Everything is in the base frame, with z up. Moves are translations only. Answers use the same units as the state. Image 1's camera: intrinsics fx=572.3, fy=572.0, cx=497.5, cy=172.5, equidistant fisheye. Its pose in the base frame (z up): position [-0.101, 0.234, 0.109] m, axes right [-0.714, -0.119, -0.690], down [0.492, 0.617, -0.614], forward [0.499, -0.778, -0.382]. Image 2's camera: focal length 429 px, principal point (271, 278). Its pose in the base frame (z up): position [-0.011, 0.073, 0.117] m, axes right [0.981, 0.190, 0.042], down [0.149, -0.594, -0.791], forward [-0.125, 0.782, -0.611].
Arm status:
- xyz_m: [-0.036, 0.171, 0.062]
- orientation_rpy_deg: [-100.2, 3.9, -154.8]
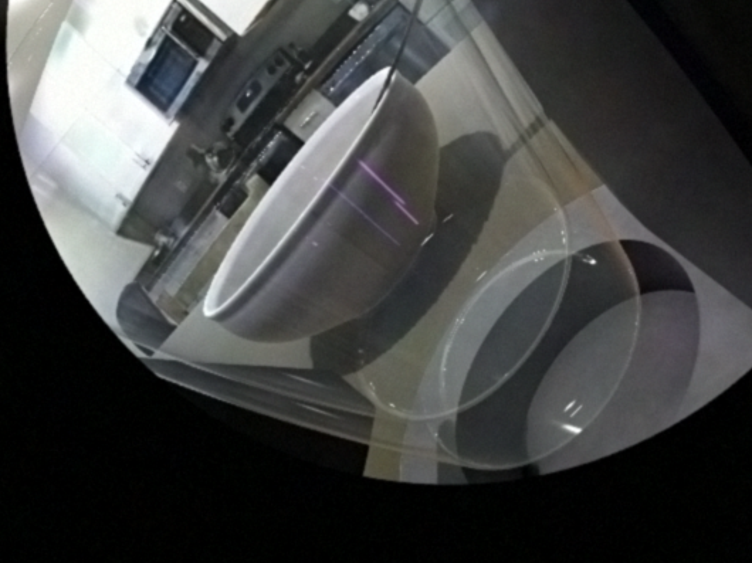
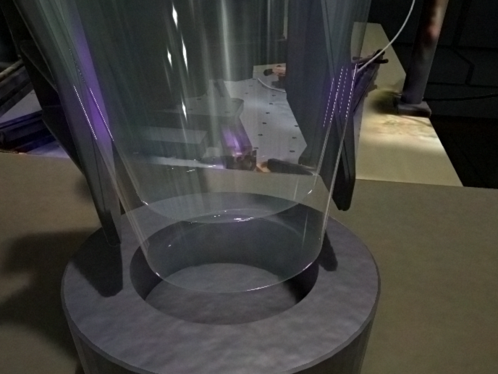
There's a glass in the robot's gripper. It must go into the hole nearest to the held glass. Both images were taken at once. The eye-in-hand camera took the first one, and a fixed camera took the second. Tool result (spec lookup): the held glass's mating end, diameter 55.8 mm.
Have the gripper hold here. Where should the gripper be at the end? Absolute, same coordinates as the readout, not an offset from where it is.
[-0.036, 0.171, 0.062]
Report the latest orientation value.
[-100.2, 3.9, -154.8]
